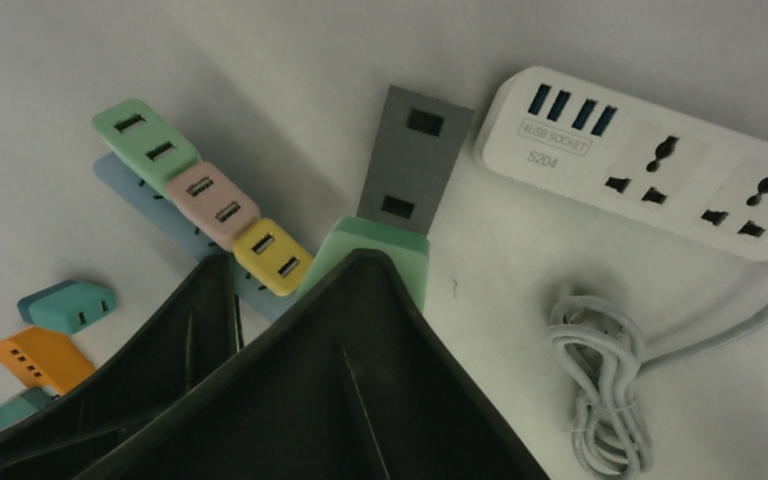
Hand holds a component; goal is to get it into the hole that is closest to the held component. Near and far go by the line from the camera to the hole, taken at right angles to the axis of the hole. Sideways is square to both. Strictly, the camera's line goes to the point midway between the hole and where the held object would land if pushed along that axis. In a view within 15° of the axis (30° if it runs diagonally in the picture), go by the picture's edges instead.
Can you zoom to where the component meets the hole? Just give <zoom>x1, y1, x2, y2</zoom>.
<zoom>340, 160, 440, 260</zoom>
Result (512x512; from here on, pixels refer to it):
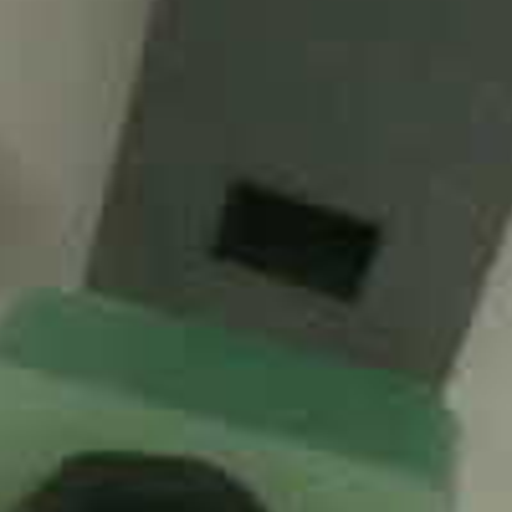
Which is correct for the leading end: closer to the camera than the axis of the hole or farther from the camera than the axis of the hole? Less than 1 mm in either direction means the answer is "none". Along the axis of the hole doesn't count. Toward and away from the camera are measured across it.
farther
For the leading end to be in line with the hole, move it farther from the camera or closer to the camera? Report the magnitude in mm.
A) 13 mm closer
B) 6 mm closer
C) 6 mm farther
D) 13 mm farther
B
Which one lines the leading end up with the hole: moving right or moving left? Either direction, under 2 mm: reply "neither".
neither
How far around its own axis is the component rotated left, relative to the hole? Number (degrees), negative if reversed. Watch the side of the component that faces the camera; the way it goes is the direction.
+3
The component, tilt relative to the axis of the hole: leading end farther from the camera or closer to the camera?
closer
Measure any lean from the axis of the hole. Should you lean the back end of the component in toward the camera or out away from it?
toward
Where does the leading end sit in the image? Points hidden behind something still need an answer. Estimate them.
(242, 345)
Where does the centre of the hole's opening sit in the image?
(293, 241)
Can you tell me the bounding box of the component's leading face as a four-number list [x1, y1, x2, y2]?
[167, 304, 319, 386]
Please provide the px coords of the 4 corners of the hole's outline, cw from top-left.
(230, 176), (383, 226), (355, 304), (206, 255)
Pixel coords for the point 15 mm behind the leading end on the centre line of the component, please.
(211, 438)
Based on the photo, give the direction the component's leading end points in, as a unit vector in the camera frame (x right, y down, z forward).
[0.19, -0.59, 0.79]
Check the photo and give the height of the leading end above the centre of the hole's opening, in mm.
18 mm
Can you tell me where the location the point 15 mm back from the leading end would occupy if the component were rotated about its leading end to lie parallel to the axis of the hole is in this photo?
(217, 401)
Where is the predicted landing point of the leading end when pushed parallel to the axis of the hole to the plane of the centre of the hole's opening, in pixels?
(265, 292)
